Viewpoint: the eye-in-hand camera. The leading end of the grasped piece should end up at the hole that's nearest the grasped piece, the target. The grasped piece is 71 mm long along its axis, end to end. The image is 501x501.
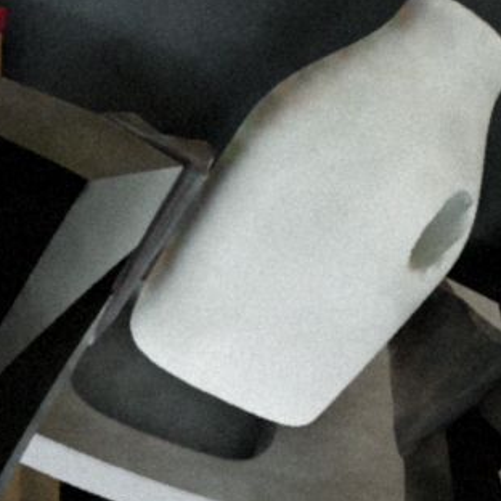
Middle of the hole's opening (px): [184, 364]
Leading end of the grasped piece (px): [226, 350]
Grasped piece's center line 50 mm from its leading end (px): [390, 130]
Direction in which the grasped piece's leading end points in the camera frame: [-0.56, 0.75, 0.36]
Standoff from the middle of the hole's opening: 7.8 mm
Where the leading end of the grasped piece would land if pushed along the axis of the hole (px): [214, 369]
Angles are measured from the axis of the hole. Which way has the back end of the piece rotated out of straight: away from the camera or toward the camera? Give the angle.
Away from the camera, 20°
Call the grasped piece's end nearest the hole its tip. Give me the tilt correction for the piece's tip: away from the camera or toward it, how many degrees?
Away from the camera, 20°
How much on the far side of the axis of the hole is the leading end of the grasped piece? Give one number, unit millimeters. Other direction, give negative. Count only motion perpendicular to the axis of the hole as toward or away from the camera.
2.5
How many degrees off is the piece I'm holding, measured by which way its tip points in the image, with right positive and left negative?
-5°
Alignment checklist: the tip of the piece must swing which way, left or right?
right
